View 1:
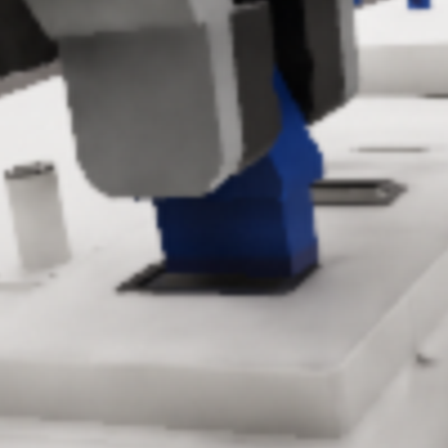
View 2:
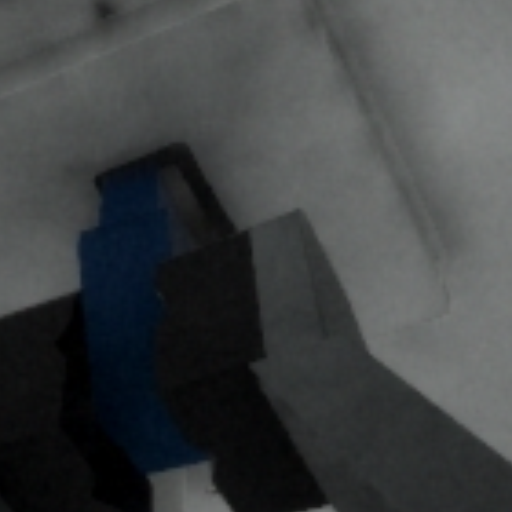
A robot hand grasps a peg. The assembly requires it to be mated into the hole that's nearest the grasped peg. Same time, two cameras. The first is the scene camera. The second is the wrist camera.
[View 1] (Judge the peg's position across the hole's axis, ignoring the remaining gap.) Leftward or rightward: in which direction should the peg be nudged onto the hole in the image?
Leftward

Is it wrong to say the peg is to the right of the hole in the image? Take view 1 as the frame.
No

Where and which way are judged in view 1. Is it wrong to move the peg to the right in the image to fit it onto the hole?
Yes
